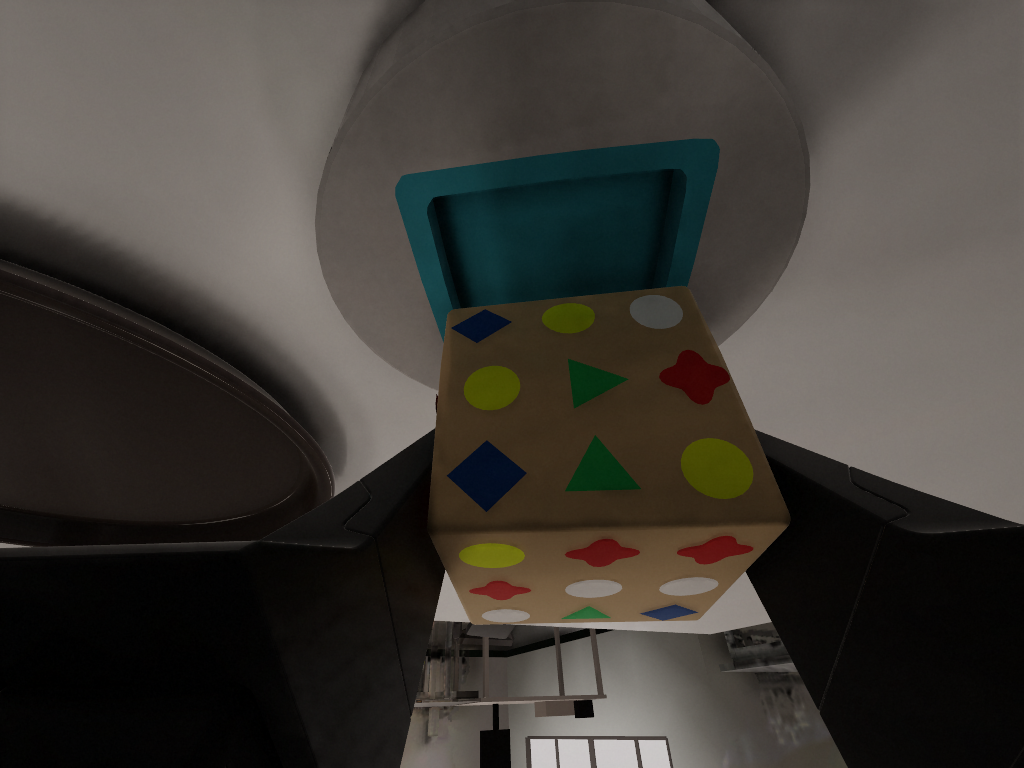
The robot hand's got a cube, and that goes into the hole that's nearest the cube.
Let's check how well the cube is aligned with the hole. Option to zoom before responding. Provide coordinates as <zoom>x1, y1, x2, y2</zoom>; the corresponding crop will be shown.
<zoom>190, 90, 790, 690</zoom>
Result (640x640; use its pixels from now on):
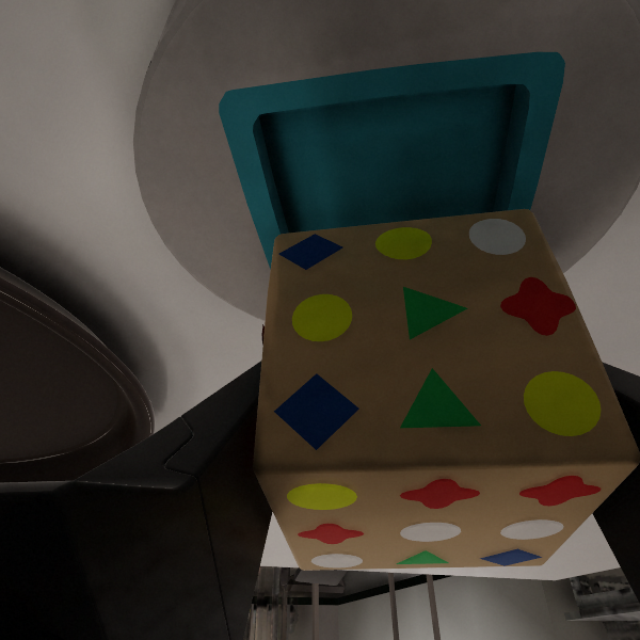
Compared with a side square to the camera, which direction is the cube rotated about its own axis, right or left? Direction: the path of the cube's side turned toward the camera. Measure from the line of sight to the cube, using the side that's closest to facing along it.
right
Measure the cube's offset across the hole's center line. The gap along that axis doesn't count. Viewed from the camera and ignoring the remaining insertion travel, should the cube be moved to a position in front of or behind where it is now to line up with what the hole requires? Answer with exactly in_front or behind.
in_front
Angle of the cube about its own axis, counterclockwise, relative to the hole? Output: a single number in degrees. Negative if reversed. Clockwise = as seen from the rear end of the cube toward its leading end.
-0.1
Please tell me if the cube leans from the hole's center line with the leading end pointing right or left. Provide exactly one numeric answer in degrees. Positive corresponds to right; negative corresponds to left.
1.0
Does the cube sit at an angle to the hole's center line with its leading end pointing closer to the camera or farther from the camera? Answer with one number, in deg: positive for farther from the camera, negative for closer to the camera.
5.0
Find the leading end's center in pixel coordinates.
[403, 303]
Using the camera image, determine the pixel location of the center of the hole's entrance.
[392, 208]
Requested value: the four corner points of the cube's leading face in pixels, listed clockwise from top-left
[274, 230], [531, 204], [500, 358], [315, 372]
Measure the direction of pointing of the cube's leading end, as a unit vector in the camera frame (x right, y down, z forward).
[-0.01, -0.75, 0.66]
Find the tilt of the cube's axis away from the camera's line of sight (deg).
48.1
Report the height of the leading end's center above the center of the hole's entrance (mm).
16.7
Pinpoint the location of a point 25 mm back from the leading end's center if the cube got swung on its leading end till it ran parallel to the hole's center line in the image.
[416, 390]
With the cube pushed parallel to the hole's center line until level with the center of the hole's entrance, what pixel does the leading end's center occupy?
[396, 256]
